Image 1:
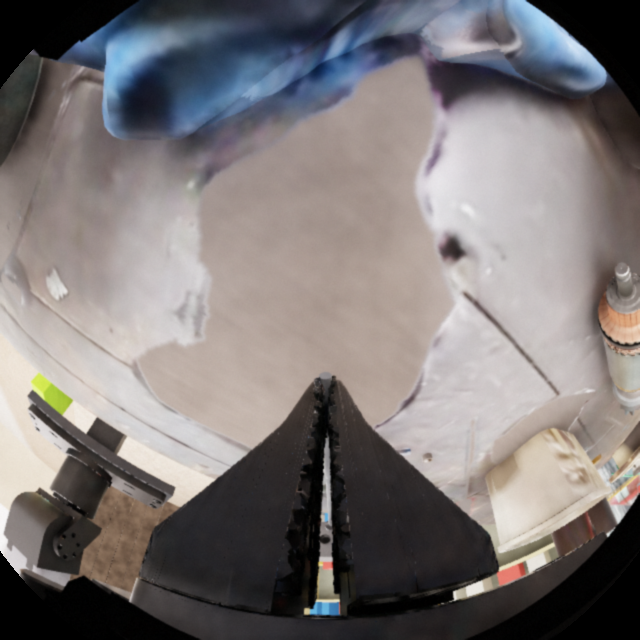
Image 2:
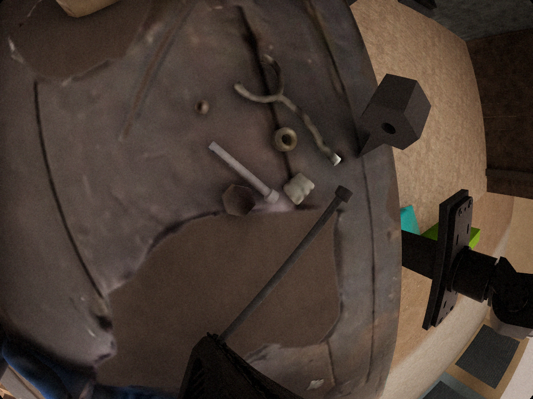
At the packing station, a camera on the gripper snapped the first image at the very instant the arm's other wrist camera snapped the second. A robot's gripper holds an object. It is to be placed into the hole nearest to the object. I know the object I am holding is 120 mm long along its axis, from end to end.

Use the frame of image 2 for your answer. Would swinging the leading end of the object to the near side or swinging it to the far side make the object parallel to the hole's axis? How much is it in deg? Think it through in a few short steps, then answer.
If it were straight, the object would be seen about 72° from end-on
It's seen about 78° from end-on
Its rear end leans 78 - 72 = 6° to the far side, so its leading end points to the near side
Answer: Far side, 6°
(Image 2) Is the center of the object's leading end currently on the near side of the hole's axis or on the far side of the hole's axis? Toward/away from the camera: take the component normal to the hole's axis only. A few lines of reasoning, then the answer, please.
Image 2: leading end at [346, 189], hole at [388, 128]
Image 1: leading end at [331, 527], hole at [324, 539]
Let g be the gap along the axis, d the offset away from image 2's camera, and s the offset to the right in image 2
s ≈ -3.9 mm
In image 2 it looks 31.5 mm out along the axis: 0.81 g + 0.59 d + 0.01 s = 31.5
In image 1 it looks 7.0 mm out along the axis: 0.24 g + 0.87 d - 0.42 s = 7.0
Solving: g = 43.1 mm, d = -5.7 mm
Answer: Near side
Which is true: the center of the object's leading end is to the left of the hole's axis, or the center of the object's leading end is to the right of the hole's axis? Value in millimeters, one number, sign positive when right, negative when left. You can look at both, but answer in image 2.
-3.9
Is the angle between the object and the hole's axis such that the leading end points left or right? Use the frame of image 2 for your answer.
Right
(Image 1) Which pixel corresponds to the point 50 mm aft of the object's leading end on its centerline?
[329, 490]
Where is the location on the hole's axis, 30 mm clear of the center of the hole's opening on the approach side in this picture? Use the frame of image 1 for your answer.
[322, 529]
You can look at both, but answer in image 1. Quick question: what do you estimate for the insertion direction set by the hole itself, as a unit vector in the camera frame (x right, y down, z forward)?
[0.06, 0.86, 0.51]
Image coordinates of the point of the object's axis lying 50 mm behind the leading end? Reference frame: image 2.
[276, 280]
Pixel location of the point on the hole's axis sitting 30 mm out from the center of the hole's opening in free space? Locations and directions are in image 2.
[364, 174]
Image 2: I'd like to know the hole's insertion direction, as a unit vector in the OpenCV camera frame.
[0.56, -0.82, 0.08]
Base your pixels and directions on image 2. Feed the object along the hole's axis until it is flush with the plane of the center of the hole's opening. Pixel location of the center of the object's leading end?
[384, 119]
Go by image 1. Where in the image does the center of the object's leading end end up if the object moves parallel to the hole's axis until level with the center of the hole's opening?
[333, 541]
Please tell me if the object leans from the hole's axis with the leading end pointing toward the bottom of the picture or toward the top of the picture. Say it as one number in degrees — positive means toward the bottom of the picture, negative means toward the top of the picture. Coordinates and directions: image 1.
7
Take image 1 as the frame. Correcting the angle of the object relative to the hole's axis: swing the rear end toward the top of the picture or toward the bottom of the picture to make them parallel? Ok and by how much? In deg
Down, 7°
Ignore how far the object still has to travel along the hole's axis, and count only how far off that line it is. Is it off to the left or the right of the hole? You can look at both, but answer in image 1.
right
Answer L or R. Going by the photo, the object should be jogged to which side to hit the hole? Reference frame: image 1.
L
